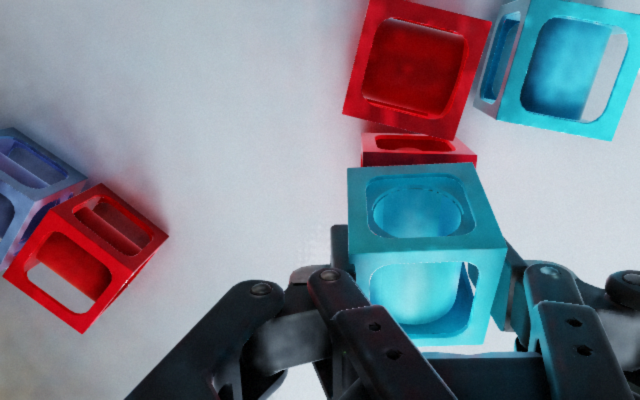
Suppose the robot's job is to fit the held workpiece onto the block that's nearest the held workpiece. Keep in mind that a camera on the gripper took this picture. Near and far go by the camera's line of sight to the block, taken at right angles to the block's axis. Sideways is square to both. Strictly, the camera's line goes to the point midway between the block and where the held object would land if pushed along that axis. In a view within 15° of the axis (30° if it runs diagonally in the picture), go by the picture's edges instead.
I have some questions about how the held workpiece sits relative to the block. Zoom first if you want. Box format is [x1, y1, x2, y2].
[270, 70, 540, 340]
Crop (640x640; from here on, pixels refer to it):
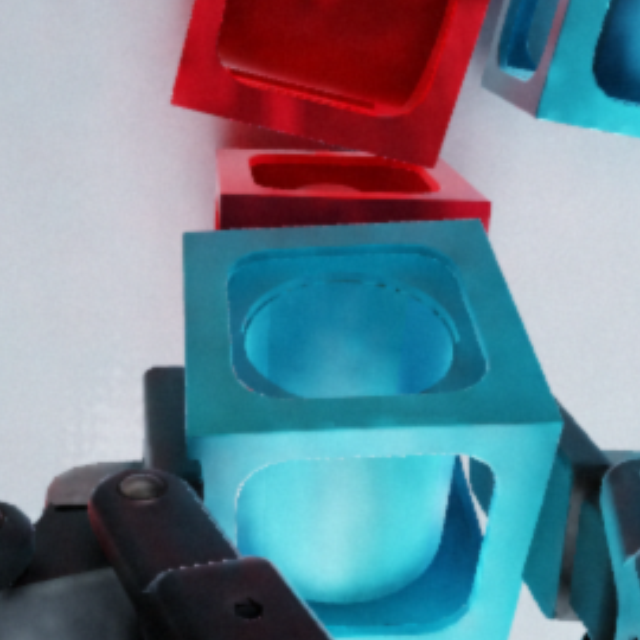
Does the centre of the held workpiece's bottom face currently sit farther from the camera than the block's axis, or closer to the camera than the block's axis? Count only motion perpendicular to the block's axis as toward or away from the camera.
Closer
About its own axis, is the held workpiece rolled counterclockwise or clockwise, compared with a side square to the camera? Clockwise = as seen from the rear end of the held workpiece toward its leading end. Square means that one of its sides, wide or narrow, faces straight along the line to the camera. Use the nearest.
Clockwise
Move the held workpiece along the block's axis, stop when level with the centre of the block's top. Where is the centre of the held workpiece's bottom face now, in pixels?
[315, 318]
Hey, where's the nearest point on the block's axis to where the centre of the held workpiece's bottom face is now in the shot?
[355, 347]
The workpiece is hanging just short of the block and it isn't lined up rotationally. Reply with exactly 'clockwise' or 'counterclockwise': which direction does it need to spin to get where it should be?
clockwise
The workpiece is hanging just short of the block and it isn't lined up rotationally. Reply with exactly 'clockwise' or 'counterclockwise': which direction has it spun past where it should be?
counterclockwise
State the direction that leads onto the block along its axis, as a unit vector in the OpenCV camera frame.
[0.07, -0.31, 0.95]
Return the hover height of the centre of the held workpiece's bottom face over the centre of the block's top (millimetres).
10.8 mm
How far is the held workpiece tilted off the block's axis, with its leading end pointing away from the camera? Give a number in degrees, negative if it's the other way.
-19
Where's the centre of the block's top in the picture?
[347, 326]
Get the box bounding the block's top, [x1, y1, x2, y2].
[212, 194, 494, 450]
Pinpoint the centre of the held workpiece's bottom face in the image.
[322, 339]
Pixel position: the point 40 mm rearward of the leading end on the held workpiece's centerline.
[365, 526]
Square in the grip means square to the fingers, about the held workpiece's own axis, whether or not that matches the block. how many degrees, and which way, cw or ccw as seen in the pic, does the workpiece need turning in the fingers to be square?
2° cw
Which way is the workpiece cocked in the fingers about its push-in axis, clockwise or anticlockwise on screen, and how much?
anticlockwise, 2°
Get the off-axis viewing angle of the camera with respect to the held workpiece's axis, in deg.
40°
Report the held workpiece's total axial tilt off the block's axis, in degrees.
20°
